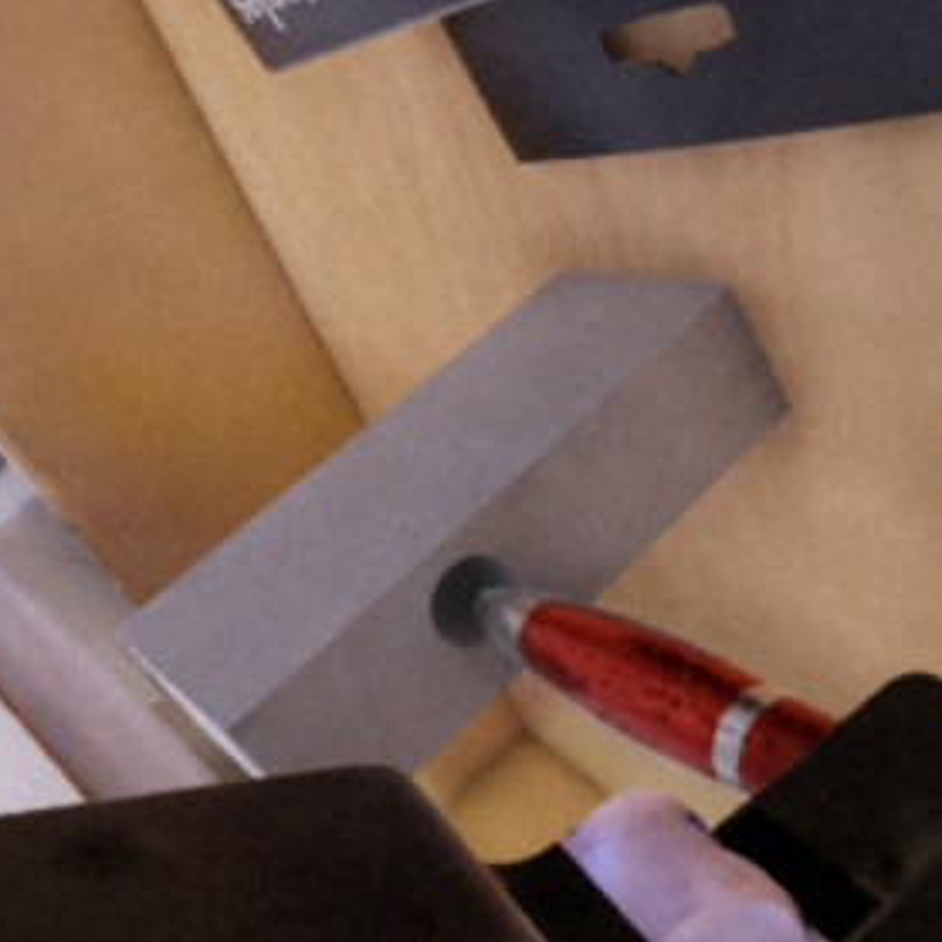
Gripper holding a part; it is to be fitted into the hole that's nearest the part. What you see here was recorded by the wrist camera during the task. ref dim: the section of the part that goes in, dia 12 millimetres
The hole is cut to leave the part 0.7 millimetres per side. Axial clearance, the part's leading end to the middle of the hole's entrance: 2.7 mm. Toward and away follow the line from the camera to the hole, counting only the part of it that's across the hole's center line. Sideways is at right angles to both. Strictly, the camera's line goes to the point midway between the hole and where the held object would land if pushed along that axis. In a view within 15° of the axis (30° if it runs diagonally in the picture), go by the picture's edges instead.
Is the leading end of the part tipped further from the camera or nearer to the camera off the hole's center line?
nearer
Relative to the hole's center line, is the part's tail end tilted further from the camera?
yes
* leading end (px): (484, 602)
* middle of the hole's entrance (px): (474, 601)
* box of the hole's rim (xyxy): [430, 555, 515, 648]
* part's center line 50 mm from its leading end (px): (734, 726)
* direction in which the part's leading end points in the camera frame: [-0.67, -0.20, 0.71]
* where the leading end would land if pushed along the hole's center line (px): (474, 597)
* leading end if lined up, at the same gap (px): (484, 606)
